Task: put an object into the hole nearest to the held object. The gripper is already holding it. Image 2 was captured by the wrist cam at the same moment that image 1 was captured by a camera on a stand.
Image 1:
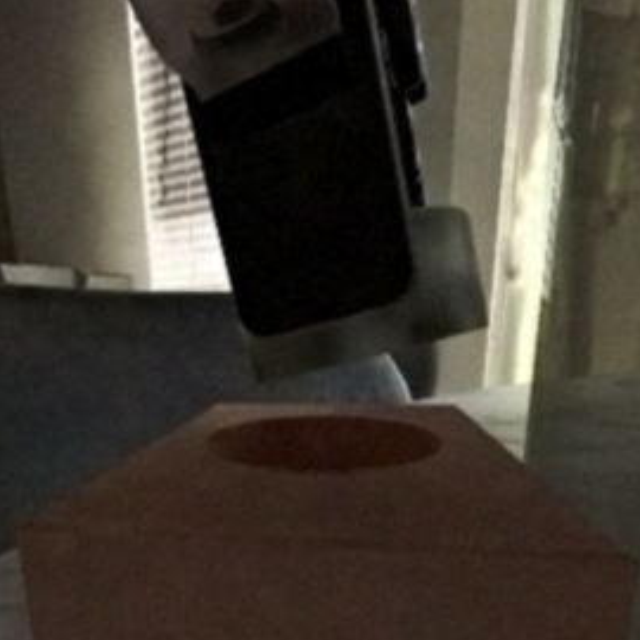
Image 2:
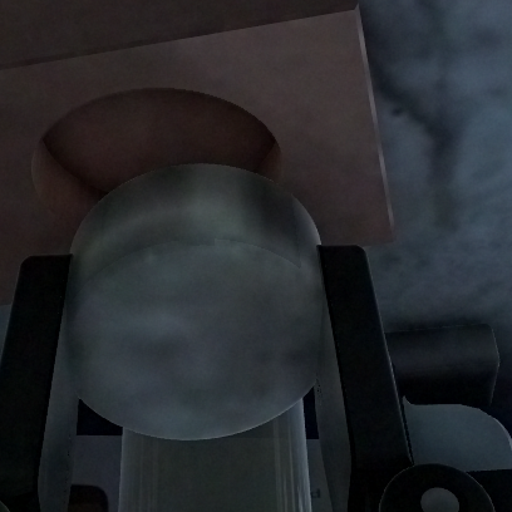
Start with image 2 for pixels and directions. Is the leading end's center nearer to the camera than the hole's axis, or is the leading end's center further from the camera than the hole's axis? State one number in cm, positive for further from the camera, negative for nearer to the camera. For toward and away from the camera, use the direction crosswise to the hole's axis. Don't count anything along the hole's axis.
0.57

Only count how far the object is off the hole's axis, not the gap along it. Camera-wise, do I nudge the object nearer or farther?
nearer

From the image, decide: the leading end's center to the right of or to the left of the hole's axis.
right

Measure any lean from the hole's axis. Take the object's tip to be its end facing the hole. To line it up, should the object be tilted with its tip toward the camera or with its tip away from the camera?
Tilt it 14° with its tip toward the camera.

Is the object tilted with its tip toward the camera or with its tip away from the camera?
It's tilted 14° with its tip away from the camera.
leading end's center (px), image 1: (365, 357)
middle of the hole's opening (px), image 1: (320, 437)
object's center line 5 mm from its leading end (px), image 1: (358, 326)
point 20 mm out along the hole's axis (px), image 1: (320, 308)
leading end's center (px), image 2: (197, 265)
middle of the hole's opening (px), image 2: (159, 174)
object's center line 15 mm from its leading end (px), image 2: (199, 341)
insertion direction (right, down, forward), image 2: [-0.09, -0.68, 0.72]
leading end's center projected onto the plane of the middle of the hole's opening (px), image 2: (196, 198)
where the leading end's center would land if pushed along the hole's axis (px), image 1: (363, 432)

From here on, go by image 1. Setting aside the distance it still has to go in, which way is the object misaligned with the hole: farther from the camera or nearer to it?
Farther

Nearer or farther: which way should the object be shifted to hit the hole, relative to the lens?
Nearer
